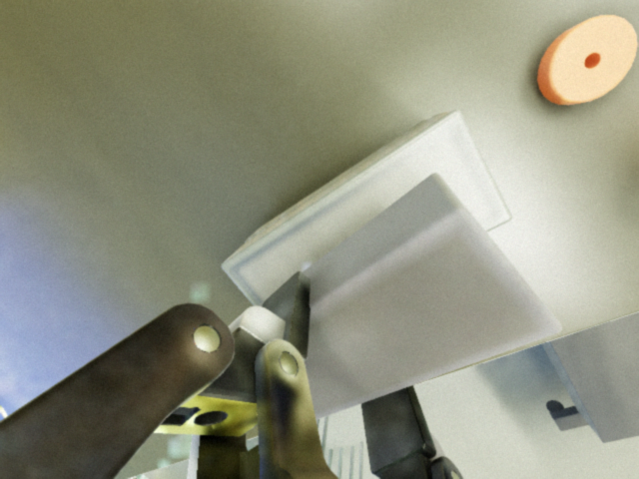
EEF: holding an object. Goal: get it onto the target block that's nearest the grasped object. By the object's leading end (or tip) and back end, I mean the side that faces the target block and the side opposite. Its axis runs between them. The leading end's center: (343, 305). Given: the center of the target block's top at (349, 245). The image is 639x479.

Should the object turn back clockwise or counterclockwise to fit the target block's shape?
clockwise
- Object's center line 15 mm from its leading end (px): (340, 332)

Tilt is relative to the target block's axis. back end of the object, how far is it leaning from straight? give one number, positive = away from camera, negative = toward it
+10°

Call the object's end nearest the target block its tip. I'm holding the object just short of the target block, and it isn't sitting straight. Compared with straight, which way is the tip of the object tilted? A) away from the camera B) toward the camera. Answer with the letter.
B
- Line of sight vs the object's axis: 45°
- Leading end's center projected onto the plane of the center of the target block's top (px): (344, 292)
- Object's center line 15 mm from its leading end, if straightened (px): (340, 327)
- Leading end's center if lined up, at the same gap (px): (348, 256)

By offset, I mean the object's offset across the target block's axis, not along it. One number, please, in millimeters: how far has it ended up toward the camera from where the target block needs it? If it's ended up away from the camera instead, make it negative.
-24.7 mm

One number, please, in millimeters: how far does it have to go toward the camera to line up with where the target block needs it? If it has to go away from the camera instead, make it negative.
+24.7 mm
